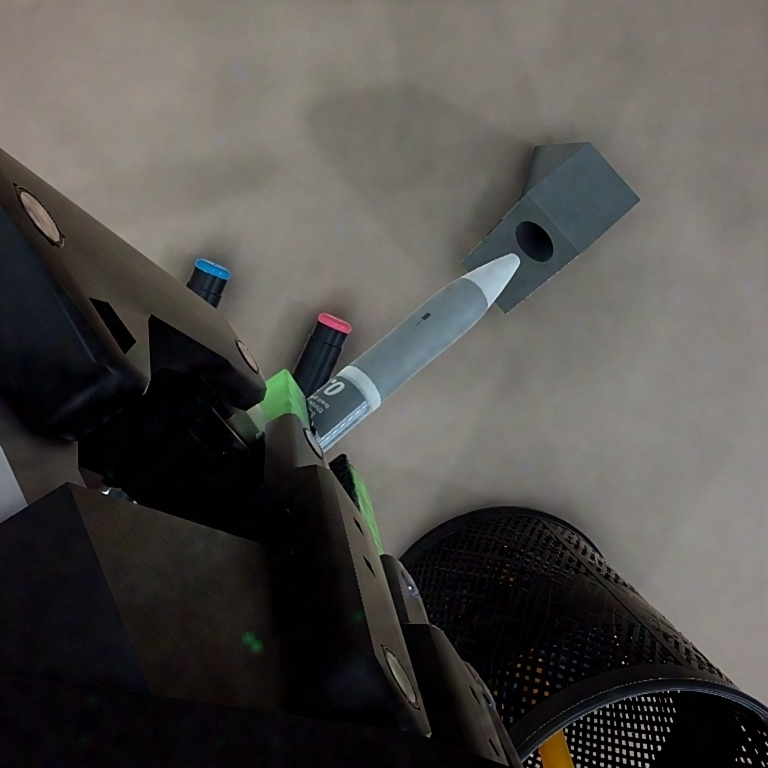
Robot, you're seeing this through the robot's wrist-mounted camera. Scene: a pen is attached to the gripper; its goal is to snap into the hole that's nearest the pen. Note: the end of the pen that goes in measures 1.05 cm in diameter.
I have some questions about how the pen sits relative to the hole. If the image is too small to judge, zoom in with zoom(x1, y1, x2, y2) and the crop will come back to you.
zoom(420, 150, 620, 350)
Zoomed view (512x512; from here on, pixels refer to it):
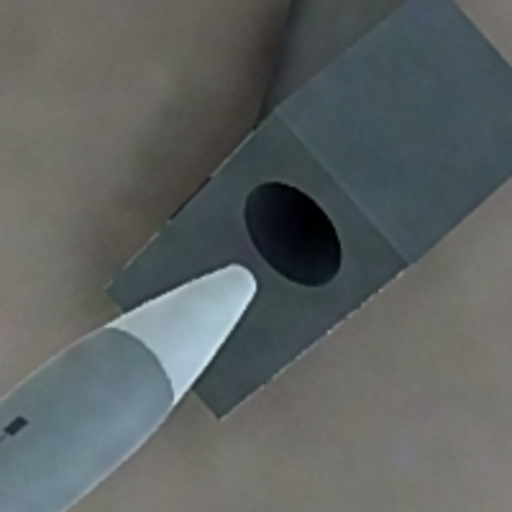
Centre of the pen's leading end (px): (242, 279)
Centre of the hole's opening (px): (292, 234)
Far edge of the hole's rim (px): (263, 259)
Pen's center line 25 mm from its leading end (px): (60, 432)
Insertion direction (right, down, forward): [0.69, -0.59, 0.42]
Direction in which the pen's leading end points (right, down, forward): [0.69, -0.59, 0.42]
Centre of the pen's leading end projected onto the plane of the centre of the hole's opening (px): (309, 222)
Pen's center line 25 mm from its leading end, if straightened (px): (62, 434)
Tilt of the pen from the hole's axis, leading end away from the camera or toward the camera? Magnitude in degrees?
0°
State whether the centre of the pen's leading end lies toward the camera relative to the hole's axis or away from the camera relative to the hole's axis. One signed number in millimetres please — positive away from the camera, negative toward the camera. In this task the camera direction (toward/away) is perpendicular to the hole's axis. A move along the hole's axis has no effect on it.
-3.0
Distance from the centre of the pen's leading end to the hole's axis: 3.0 mm
